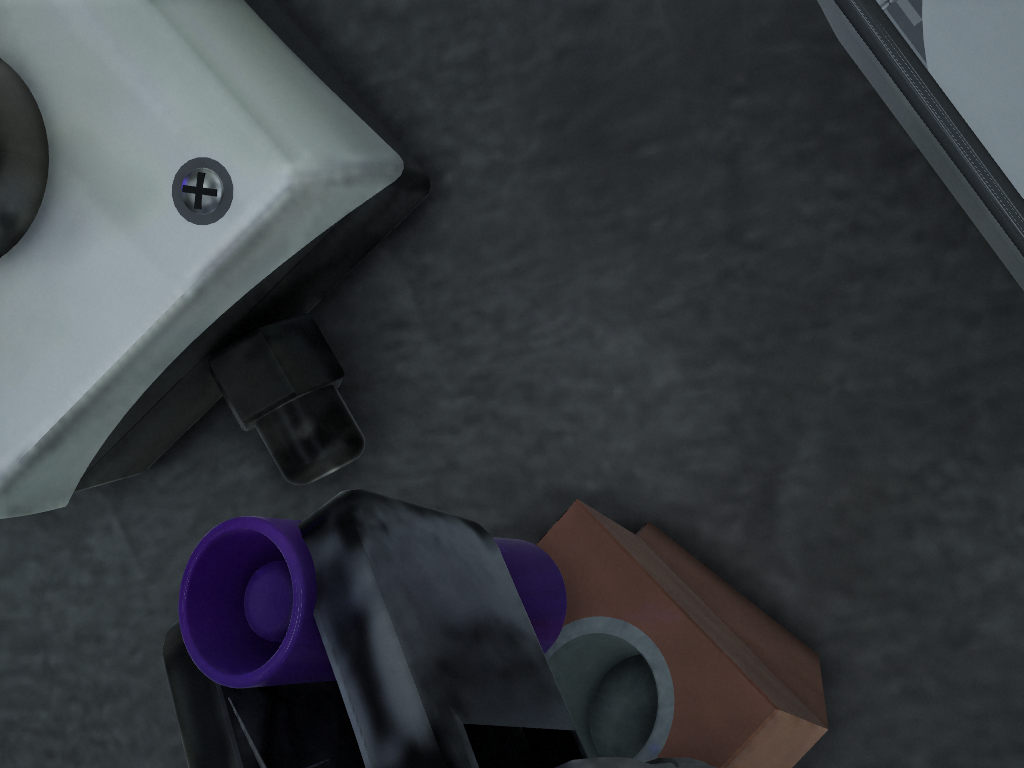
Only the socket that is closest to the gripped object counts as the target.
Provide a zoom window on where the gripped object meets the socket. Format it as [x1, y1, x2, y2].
[130, 138, 760, 768]
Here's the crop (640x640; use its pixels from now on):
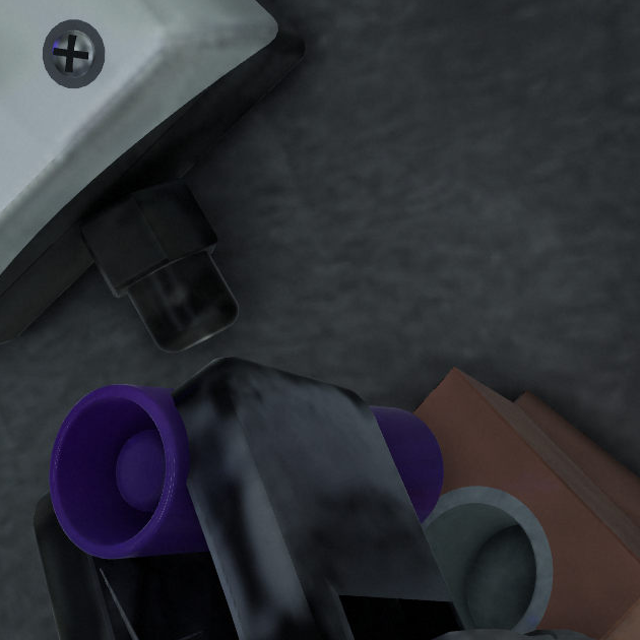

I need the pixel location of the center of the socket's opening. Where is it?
[471, 572]

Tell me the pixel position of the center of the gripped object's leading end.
[389, 471]

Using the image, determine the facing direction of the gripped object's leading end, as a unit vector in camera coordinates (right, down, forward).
[0.50, 0.16, 0.85]

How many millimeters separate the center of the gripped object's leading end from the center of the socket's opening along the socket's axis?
24 mm

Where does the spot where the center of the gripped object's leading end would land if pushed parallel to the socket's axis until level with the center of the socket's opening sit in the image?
[479, 507]

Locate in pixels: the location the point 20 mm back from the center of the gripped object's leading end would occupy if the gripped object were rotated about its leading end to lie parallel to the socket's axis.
[292, 431]

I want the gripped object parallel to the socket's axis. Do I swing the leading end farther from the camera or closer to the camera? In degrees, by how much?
2° closer

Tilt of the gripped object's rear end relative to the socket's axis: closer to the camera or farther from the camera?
Closer

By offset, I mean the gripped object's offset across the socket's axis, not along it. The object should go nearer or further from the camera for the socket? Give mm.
Nearer, 2 mm.

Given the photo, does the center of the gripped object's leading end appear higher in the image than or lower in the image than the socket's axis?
Higher

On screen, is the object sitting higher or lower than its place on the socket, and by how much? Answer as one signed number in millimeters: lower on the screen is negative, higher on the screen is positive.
+8 mm

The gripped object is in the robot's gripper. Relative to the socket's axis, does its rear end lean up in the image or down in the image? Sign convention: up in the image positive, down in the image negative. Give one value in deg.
-11

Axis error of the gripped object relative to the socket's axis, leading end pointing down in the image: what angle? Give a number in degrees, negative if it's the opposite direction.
-11

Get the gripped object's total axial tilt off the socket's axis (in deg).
11
